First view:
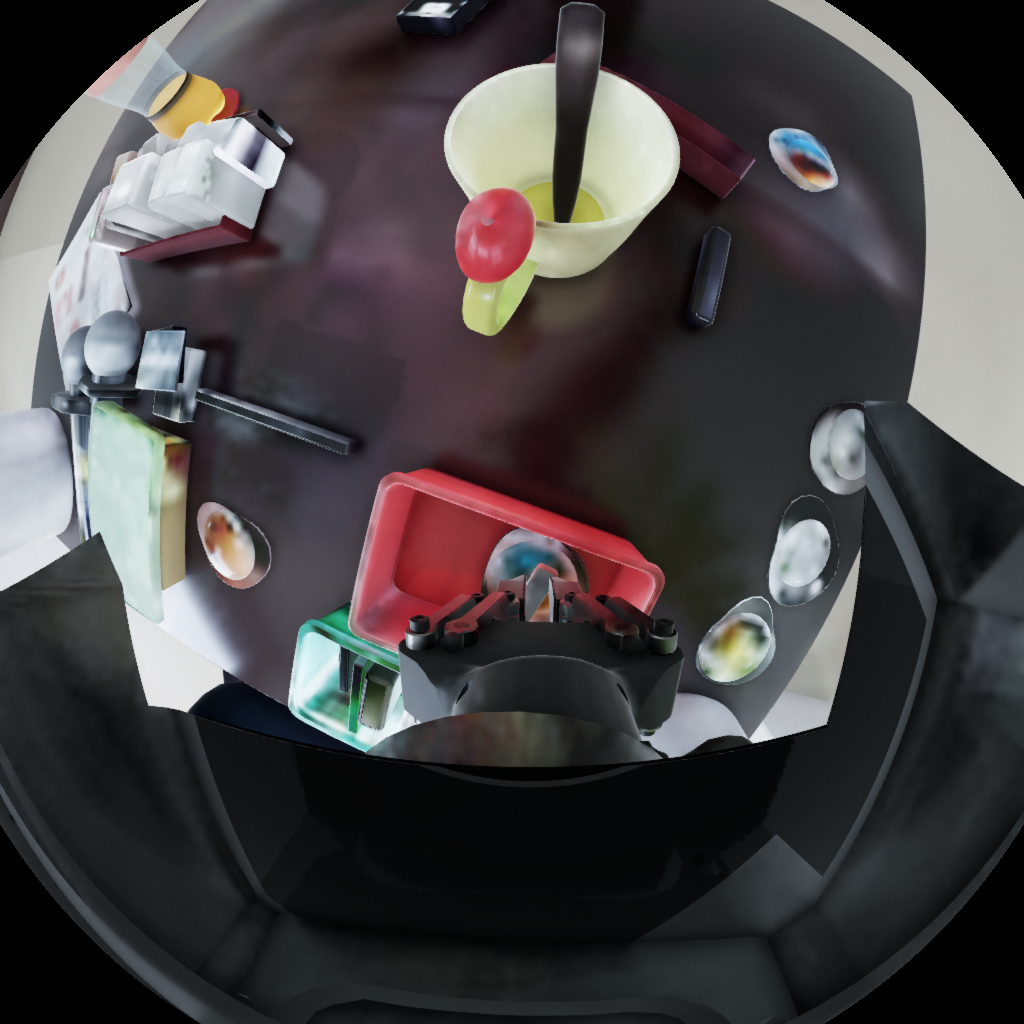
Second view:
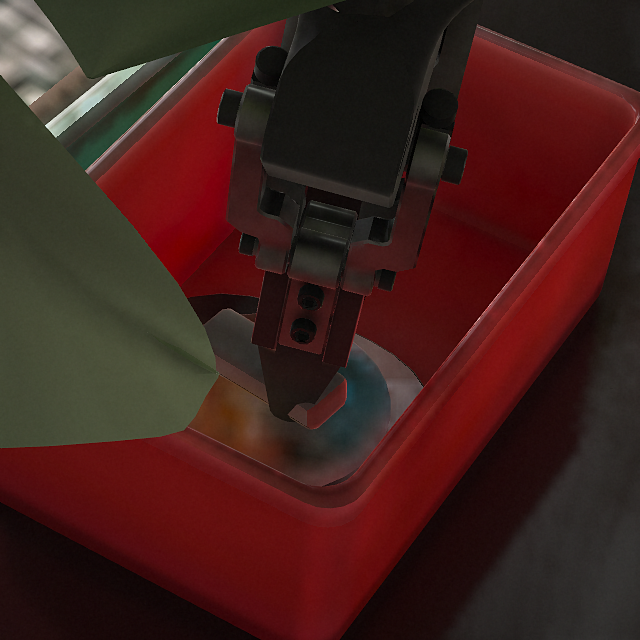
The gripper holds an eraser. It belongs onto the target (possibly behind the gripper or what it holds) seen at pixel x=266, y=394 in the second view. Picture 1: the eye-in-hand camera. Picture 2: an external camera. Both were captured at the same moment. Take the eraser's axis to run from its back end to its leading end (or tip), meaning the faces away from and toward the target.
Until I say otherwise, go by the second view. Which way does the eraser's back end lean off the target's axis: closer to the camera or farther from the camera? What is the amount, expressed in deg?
Farther, 0.7°
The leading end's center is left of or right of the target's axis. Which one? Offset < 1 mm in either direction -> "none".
none
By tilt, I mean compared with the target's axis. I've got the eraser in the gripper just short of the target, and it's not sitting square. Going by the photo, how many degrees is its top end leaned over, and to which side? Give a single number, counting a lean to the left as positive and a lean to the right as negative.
3.1°
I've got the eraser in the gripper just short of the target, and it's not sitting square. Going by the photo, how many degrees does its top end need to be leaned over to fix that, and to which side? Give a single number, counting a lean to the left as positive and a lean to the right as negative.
-3.1°
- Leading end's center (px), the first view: (534, 589)
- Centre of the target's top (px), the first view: (534, 587)
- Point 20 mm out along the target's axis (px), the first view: (534, 602)
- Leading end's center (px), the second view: (269, 382)
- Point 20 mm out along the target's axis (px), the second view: (270, 332)
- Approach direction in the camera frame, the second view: [-0.06, 0.70, 0.71]
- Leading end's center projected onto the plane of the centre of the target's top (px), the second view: (268, 394)
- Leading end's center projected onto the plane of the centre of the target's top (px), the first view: (534, 586)
